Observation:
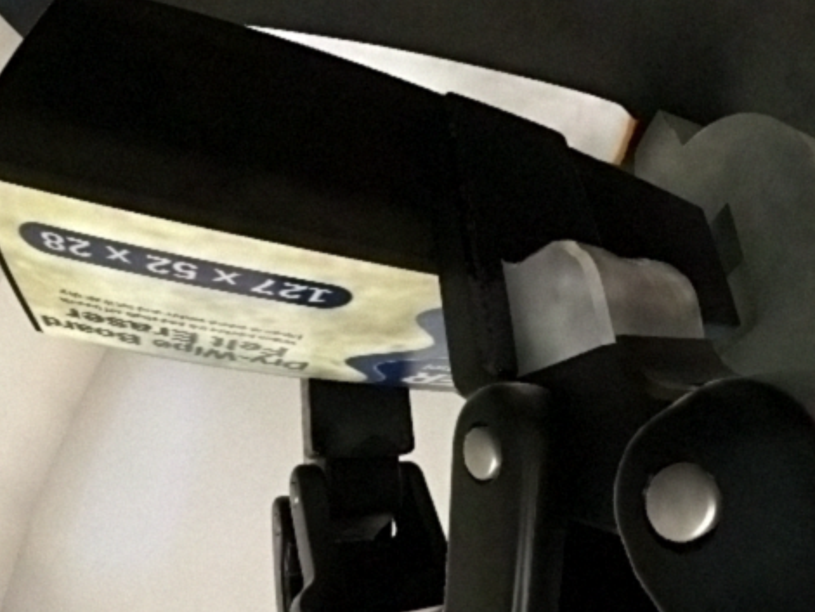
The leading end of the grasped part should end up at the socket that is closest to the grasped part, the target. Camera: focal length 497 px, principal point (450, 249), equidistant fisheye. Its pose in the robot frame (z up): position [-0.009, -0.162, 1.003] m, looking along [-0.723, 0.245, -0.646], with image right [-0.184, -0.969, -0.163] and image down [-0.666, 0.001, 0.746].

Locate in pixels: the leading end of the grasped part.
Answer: (638, 311)
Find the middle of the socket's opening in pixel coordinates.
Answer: (679, 323)
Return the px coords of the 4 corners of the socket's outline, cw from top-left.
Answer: (727, 201), (760, 322), (629, 425), (626, 323)
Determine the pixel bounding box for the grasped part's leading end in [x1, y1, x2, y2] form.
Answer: [558, 207, 744, 398]
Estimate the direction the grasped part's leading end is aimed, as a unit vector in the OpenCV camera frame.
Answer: [0.85, 0.20, 0.49]
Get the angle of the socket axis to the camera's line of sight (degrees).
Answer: 60°
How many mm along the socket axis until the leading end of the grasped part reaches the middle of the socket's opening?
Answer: 14.2 mm
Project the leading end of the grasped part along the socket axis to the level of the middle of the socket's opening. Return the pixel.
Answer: (684, 322)
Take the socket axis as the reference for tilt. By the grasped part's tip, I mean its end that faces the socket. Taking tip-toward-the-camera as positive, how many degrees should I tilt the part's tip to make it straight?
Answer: 27 degrees
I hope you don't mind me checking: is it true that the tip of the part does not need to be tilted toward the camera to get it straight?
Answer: No
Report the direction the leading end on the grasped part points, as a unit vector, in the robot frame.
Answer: [-0.64, -0.70, -0.30]
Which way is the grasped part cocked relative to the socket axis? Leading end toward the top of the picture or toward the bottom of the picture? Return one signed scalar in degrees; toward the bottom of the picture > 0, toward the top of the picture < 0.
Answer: -2
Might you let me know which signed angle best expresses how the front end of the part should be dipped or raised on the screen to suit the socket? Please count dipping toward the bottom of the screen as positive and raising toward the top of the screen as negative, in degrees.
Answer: +2°
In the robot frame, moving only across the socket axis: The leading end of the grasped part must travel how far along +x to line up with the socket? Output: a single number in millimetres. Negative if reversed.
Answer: -2.3
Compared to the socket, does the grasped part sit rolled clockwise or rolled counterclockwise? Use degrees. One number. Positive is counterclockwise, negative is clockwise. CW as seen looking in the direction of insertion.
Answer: -5
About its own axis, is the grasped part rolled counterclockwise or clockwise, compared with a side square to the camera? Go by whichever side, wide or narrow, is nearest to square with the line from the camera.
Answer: counterclockwise
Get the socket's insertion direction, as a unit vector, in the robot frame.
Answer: [-0.37, -0.93, 0.00]
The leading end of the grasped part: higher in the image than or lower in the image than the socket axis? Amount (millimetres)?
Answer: higher, 0.6 mm
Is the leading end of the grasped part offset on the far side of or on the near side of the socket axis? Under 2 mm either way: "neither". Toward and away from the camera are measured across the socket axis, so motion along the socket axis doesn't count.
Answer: near side
